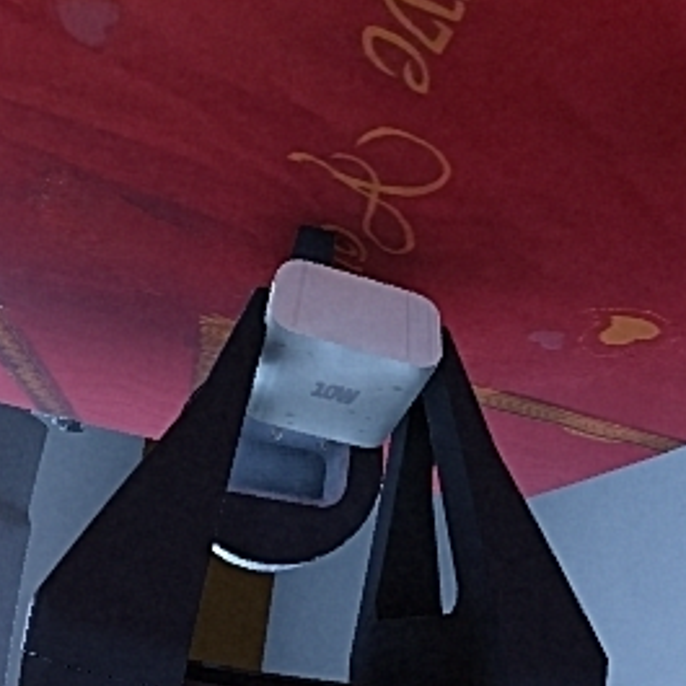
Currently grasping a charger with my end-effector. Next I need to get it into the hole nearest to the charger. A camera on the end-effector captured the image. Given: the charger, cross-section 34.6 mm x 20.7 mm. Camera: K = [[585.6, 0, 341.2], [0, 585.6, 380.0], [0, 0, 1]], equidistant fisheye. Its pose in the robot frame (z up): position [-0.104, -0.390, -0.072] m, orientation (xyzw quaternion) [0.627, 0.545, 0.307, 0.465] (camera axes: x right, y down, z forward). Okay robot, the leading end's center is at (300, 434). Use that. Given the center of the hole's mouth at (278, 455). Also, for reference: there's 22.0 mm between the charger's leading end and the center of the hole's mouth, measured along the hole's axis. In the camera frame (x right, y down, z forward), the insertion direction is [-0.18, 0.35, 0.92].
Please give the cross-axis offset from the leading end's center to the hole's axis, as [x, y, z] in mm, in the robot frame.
[-1.5, -3.4, 0.8]

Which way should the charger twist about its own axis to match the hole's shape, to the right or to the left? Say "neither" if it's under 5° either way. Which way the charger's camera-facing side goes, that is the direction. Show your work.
Across its leading end, its midline runs from (273, 428) to (327, 441)
Matched to the hole, that would run from (273, 428) to (327, 440)
So it's rolled about 2° to the left
Final answer: neither

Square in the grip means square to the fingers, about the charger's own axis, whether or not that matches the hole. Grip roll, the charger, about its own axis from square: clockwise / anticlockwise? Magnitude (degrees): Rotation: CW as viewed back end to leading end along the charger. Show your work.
Across its leading end, its midline runs from (273, 428) to (327, 441)
Square in the fingers, that would run from (273, 428) to (327, 440)
So it's rolled about 1° clockwise
Final answer: 1° clockwise

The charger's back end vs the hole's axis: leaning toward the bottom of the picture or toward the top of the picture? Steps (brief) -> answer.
Leading end at (300, 434)
30 mm back along its center line: (336, 361)
If it were straight, that would be at (318, 394)
The difference has a component of 37.6 px toward the top of the picture
At about 4.51 px/mm, that's 37.6 / 4.51 = 8.3 mm
Its back end leans asin(8.3 / 30) = 16° that way, so its leading end points toward the bottom of the picture
Final answer: up

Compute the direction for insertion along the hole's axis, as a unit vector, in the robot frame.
[0.92, -0.40, 0.00]

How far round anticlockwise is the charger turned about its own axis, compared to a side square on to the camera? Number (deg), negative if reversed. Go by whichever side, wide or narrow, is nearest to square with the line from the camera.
14

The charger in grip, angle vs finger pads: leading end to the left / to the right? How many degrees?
1° right

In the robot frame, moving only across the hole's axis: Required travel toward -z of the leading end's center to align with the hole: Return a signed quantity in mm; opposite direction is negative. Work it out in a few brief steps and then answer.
Move to the right ≈ -3.8 mm, along [0.39, 0.91, -0.12]
Move toward the bottom of the picture ≈ 0.4 mm, along [0.05, 0.11, 0.99]
z: -3.8 × -0.12 + 0.4 × 0.99 = 0.9 mm
Final answer: -0.9

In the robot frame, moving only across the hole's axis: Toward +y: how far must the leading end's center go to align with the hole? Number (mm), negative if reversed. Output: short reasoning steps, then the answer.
Move to the right ≈ -3.8 mm, along [0.39, 0.91, -0.12]
Move toward the bottom of the picture ≈ 0.4 mm, along [0.05, 0.11, 0.99]
y: -3.8 × 0.91 + 0.4 × 0.11 = -3.4 mm
Final answer: -3.4

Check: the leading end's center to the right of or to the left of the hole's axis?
right

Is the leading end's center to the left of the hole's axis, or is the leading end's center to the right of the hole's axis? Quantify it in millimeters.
3.8 mm right

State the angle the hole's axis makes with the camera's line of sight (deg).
14

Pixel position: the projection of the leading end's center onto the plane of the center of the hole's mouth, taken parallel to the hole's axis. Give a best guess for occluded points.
(291, 455)
